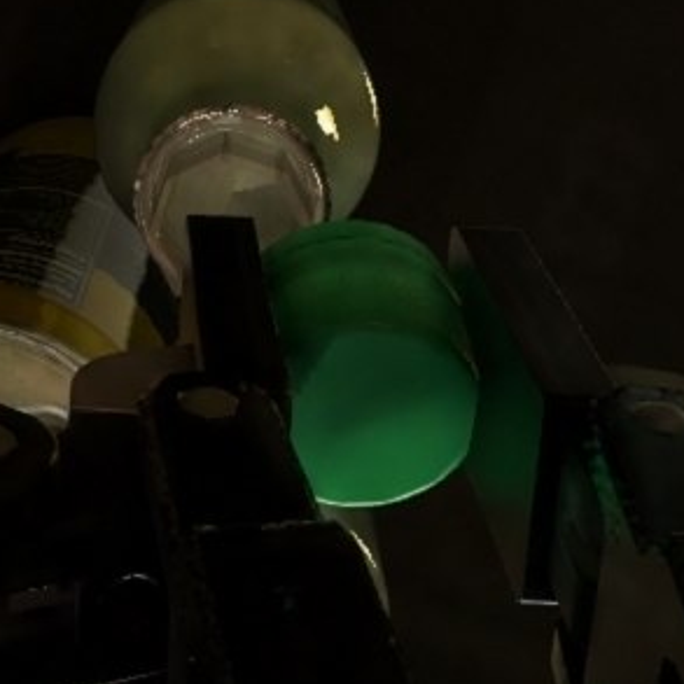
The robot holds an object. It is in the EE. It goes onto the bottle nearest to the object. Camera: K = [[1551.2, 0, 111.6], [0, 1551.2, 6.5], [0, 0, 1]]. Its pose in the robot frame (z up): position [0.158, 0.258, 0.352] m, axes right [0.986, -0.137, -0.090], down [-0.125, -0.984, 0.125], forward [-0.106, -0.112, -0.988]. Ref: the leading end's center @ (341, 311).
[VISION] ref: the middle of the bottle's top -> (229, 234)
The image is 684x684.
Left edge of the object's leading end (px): (231, 319)
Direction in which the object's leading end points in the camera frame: [0.01, -0.44, 0.90]
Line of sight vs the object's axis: 38°
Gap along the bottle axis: 1.90 cm
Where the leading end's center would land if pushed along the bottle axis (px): (333, 262)
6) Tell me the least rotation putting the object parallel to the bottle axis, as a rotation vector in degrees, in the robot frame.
[-19, -2, 0]
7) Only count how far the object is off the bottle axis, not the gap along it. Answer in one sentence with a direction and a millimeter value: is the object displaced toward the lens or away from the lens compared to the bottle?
It is displaced 4.2 mm away from the lens.
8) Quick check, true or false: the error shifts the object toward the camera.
False
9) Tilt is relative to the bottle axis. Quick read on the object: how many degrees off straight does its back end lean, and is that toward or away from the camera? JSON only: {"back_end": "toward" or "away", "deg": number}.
{"back_end": "away", "deg": 19}
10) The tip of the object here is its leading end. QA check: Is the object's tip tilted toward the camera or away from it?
The tip is tilted 19° toward the camera.
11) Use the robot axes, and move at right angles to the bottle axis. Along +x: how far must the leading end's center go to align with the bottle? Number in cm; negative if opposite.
-1.24
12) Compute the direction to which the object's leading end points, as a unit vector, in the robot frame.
[-0.03, 0.33, -0.94]
